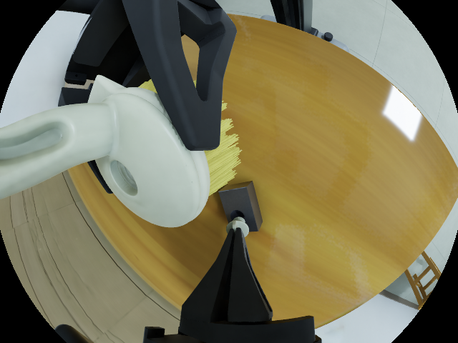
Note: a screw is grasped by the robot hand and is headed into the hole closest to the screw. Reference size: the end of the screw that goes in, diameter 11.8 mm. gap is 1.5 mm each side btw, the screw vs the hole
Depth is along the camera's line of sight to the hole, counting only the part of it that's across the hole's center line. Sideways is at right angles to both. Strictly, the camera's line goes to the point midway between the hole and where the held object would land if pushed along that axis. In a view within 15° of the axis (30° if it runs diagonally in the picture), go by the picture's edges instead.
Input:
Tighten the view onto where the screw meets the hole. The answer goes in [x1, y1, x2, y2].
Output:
[190, 160, 290, 260]
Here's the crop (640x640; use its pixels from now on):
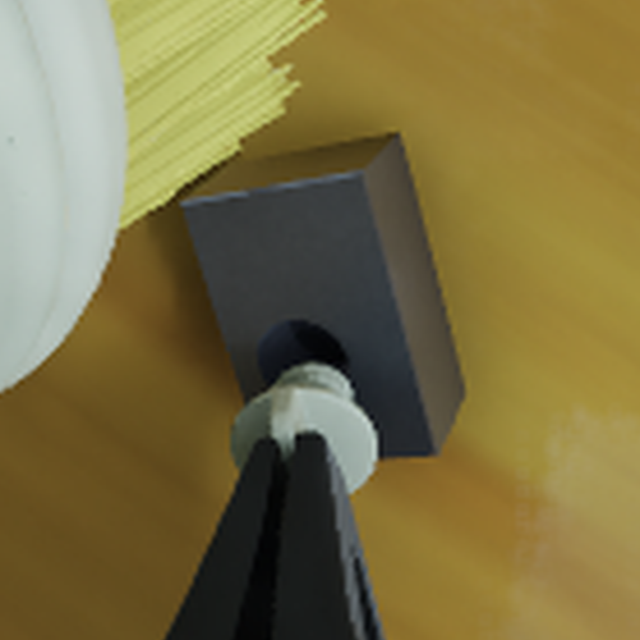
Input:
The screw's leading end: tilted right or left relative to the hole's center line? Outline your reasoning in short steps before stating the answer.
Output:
Leading end at (314, 390)
10 mm back along its center line: (308, 427)
If it were straight, that would be at (290, 424)
The difference has a component of 16.3 px right
At about 7.03 px/mm, that's 16.3 / 7.03 = 2.3 mm
Its tail end leans asin(2.3 / 10) = 13° that way, so its leading end points left
Answer: Left
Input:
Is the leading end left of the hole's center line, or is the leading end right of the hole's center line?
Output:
Right
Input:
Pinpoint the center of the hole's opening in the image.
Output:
(302, 363)
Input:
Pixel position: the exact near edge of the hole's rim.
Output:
(326, 330)
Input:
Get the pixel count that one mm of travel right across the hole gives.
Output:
6.6
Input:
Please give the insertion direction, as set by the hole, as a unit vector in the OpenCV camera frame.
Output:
[0.39, -0.22, 0.89]
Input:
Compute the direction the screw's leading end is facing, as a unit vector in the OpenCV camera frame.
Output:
[0.14, -0.26, 0.96]
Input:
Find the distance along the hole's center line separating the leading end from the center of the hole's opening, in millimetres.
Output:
1.6 mm
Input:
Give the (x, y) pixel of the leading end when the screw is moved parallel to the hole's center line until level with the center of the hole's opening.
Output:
(317, 385)
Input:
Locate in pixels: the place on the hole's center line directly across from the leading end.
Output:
(298, 368)
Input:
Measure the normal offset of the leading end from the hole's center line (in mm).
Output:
4.2 mm
